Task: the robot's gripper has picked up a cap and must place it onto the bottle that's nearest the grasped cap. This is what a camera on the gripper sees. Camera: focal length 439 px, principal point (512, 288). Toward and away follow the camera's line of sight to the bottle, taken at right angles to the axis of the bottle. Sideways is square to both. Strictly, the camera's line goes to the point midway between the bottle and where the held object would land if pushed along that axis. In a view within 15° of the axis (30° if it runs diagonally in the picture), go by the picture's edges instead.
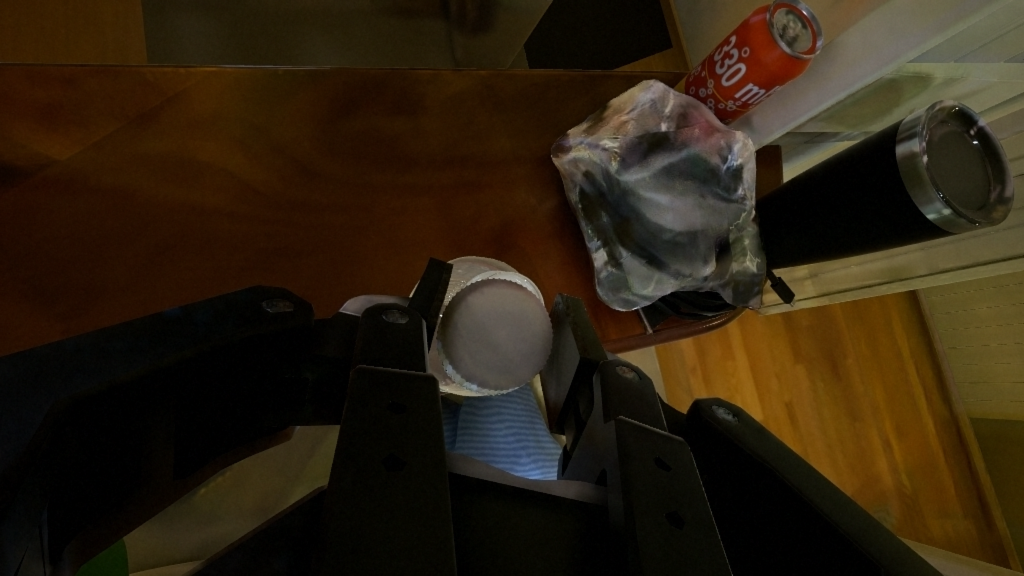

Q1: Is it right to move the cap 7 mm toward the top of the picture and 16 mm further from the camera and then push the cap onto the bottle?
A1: Not yet. Tilt the cap's back end 6.8 degrees toward the bottom of the picture and 3.2 degrees further from the camera, pivoting on its leading end. Then make that move, and push it straight on.
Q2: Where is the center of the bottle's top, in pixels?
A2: (510, 307)
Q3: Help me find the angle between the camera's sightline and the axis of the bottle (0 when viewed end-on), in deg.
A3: 19.1 degrees
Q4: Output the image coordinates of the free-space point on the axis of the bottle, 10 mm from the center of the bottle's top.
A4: (519, 302)
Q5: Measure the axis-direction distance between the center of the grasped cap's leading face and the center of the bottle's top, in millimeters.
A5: 18 mm
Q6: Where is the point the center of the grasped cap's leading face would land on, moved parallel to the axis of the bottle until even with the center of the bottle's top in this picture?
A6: (476, 346)
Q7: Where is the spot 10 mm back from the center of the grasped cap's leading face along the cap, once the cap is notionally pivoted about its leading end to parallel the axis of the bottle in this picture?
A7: (499, 338)
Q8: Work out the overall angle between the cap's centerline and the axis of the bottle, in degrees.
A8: 7.5 degrees
